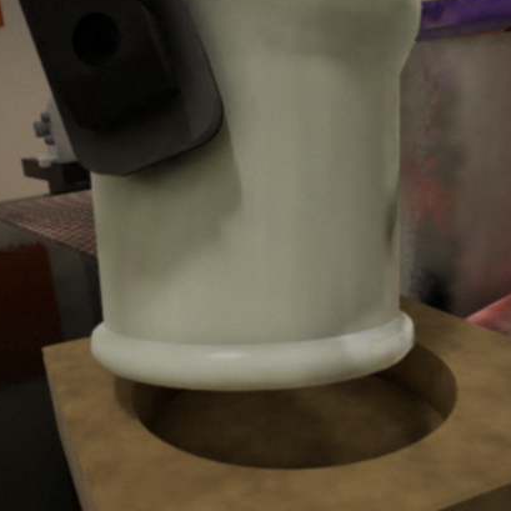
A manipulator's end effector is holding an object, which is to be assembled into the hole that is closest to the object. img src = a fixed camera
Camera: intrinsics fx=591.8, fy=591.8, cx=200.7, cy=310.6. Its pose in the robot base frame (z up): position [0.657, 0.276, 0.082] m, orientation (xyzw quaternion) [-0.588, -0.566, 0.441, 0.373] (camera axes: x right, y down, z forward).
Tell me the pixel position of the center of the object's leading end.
(249, 344)
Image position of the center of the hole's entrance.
(287, 376)
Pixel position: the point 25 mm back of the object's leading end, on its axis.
(244, 222)
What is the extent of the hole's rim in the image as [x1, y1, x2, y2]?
[131, 319, 457, 469]
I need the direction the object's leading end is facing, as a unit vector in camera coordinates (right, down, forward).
[0.05, 0.98, 0.17]
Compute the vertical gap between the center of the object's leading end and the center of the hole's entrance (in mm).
7
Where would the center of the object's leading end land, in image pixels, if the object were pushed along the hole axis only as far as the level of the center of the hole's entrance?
(252, 376)
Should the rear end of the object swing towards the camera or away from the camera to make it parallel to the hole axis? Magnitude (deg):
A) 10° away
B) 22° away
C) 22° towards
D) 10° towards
D
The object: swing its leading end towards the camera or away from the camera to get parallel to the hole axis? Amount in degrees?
10° away
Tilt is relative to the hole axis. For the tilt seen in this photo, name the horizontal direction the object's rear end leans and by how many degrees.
Right, 2°
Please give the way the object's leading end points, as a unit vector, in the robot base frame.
[0.17, -0.04, -0.98]
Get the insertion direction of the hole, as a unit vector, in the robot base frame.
[0.00, 0.00, -1.00]
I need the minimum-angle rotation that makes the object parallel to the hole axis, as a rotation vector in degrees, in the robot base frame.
[2, 10, 0]
